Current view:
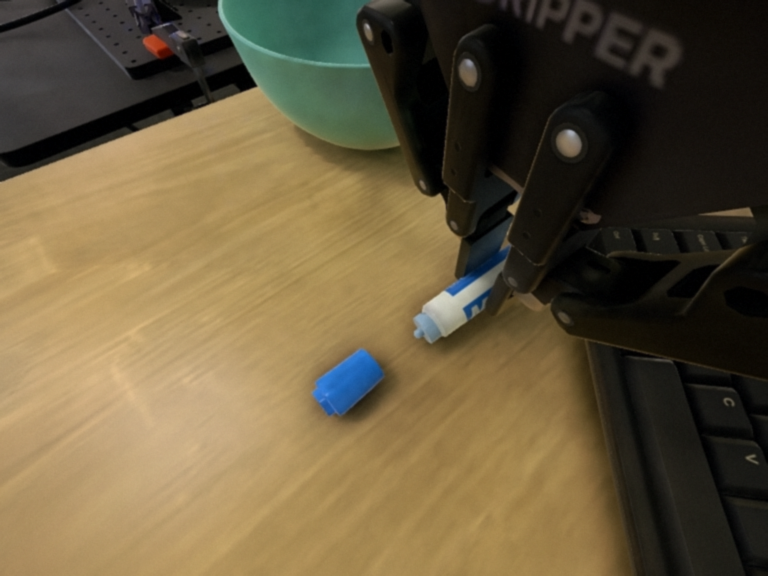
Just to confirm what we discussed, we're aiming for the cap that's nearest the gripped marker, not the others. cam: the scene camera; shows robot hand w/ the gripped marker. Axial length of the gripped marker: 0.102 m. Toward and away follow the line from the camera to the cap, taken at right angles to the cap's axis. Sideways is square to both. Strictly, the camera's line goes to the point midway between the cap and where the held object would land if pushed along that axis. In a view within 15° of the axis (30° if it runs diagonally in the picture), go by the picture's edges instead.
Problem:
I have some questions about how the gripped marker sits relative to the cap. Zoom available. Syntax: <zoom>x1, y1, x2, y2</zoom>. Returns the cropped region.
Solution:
<zoom>320, 240, 510, 430</zoom>
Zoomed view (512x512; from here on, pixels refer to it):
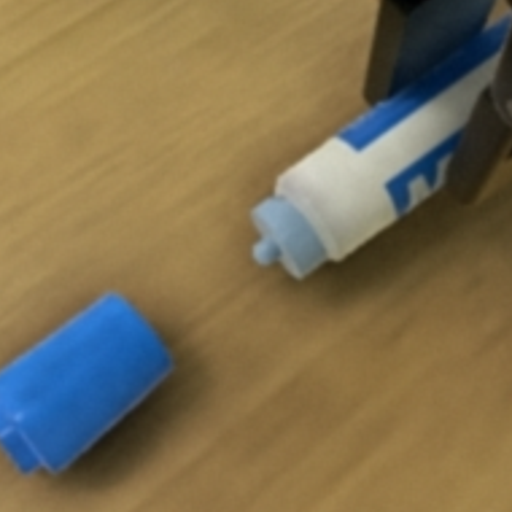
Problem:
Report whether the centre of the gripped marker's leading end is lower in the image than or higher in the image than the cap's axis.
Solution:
lower
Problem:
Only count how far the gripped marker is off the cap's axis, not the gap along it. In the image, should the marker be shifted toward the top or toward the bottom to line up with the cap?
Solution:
Toward the top
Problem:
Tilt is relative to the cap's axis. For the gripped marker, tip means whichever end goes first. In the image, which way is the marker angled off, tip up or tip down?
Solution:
Tip up
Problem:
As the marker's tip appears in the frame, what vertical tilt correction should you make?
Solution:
Tip tilted down
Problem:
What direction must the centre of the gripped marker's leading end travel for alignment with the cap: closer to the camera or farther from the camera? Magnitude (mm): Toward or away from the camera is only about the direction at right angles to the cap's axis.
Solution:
Unclear from this view: probably between 5.0 mm closer and 6.0 mm farther. I'd look again from closer, or from another side.
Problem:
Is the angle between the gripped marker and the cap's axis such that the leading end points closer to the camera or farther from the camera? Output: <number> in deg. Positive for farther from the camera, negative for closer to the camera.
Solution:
11.1
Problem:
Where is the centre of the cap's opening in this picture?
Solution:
(140, 330)
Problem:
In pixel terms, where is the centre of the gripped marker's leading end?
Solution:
(255, 259)
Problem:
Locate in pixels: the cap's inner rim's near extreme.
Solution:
(146, 324)
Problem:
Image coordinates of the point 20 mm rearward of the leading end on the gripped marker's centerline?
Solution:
(350, 190)
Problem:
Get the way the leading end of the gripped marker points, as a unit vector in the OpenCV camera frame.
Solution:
[-0.82, 0.56, -0.14]
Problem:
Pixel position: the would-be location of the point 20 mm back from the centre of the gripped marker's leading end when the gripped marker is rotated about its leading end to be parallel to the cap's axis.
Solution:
(337, 187)
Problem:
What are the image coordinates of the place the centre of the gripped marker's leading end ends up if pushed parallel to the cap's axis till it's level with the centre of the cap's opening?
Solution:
(157, 345)
